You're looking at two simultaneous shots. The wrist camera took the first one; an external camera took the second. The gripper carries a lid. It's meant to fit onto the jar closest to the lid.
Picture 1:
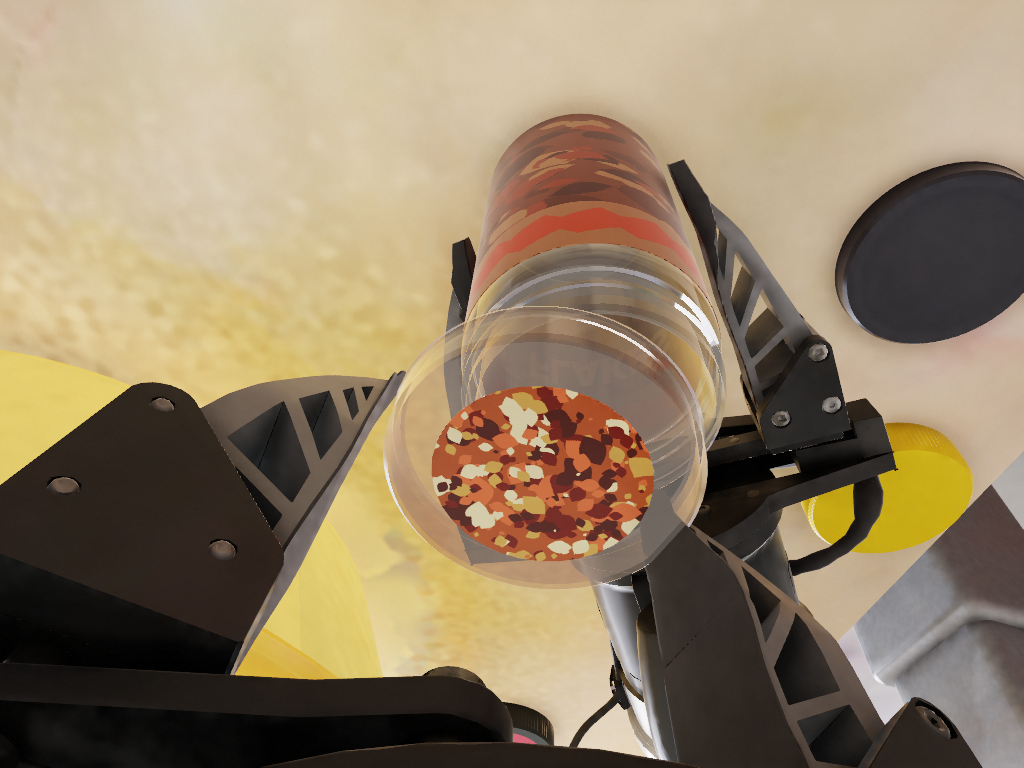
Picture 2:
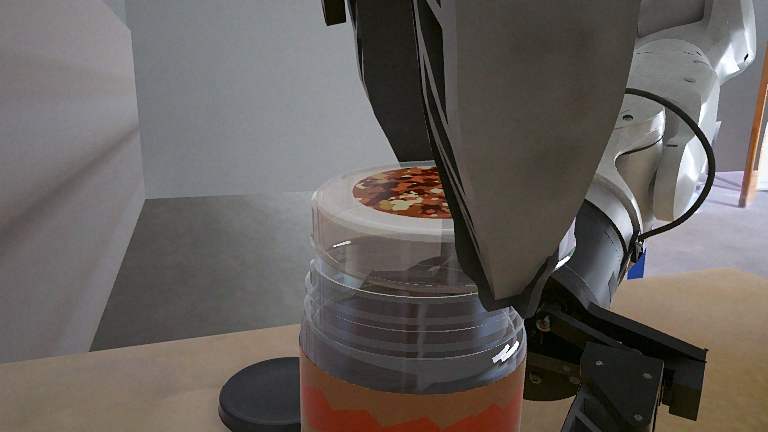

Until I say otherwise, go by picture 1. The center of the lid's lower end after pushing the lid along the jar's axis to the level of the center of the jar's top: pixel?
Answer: [545, 413]
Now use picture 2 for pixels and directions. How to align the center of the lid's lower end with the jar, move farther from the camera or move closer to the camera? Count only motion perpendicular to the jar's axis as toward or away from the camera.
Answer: farther
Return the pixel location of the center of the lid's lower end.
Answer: [439, 233]
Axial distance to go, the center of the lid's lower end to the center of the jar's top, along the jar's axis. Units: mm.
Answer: 10.2 mm
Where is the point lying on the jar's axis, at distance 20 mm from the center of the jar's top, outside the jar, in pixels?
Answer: [416, 189]
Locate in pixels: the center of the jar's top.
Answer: [414, 259]
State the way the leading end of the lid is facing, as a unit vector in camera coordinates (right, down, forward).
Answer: [0.02, 0.94, 0.33]
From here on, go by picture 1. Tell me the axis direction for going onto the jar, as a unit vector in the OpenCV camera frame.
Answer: [0.04, -0.60, 0.80]
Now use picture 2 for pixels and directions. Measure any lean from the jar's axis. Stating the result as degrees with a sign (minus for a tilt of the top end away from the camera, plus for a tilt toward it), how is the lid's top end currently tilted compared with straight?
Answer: +6°
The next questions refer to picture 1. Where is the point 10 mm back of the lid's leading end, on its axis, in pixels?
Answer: [541, 474]
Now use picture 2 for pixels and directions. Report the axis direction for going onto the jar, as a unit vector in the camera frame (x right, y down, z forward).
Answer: [-0.02, 0.97, 0.23]
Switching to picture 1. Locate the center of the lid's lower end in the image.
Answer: [545, 444]
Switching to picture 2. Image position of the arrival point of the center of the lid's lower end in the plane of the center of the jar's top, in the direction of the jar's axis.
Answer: [437, 271]
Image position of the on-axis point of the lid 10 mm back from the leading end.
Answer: [440, 196]
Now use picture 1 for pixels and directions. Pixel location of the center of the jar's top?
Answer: [593, 417]
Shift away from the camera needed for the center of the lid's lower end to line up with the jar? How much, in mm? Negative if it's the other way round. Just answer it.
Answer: 1.6
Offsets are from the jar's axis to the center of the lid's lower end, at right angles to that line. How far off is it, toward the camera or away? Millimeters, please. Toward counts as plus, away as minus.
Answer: +1.6 mm
